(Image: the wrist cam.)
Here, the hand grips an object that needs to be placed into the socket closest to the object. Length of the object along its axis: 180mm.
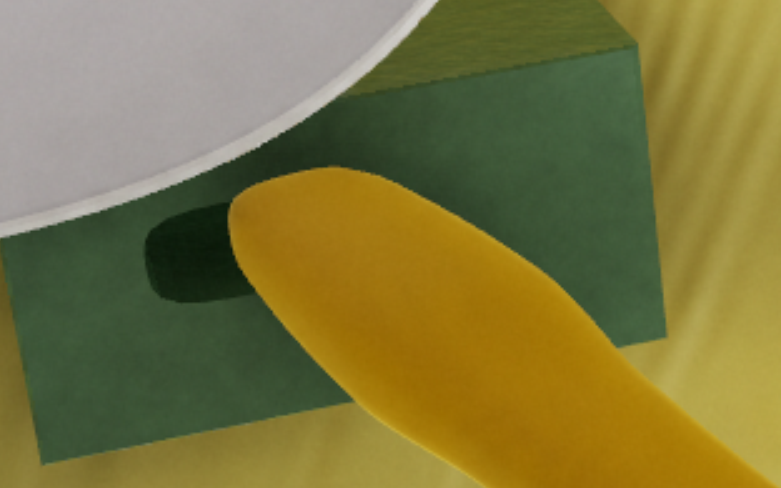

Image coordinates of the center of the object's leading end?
[282, 197]
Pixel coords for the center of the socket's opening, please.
[245, 247]
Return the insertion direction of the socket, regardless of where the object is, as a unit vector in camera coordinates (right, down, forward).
[-0.24, -0.32, 0.92]
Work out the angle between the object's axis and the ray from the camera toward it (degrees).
27°
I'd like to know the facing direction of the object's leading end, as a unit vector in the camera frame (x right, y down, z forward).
[-0.43, -0.27, 0.86]
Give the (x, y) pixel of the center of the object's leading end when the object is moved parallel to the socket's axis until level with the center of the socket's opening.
[272, 174]
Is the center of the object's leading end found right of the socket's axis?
Yes
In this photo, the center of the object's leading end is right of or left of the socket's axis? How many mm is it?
Right, 6 mm
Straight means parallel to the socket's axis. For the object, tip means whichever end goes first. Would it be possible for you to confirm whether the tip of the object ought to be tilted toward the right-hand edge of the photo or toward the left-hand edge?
It ought to be tilted toward the right-hand edge.
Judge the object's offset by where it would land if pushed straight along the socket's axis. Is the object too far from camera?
No
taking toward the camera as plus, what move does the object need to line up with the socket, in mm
-7 mm
